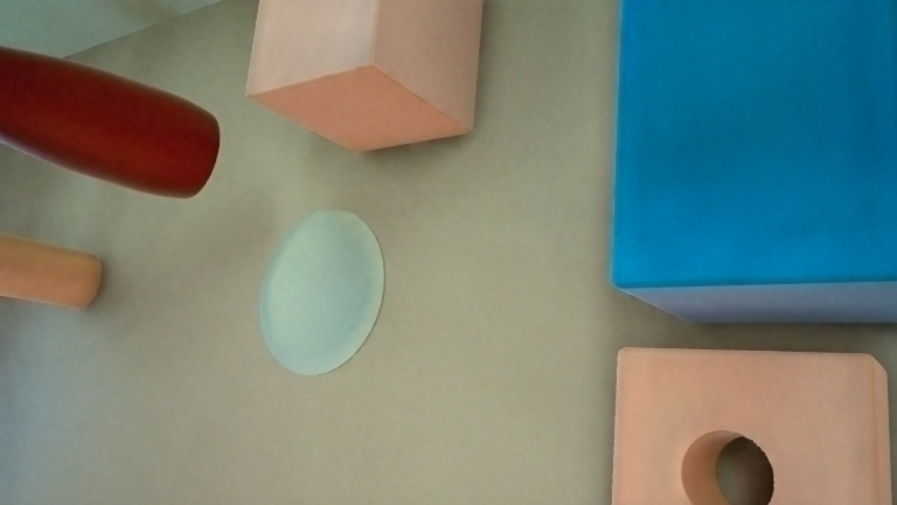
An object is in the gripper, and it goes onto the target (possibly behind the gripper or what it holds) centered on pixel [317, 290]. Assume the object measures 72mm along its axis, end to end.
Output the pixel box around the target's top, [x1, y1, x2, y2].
[258, 209, 383, 375]
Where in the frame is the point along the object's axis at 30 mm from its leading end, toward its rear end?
(26, 100)
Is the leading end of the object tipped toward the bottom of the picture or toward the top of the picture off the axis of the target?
Up
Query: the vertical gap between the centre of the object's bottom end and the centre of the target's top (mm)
25.0 mm
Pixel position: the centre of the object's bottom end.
(198, 156)
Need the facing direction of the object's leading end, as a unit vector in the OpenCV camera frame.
[0.69, 0.21, 0.69]
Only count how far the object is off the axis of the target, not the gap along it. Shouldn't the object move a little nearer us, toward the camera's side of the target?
Yes
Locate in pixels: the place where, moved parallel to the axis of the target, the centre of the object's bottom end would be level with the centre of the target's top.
(294, 194)
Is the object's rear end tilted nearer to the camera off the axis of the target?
No
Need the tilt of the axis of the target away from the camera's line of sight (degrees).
45°
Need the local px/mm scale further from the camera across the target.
3.5
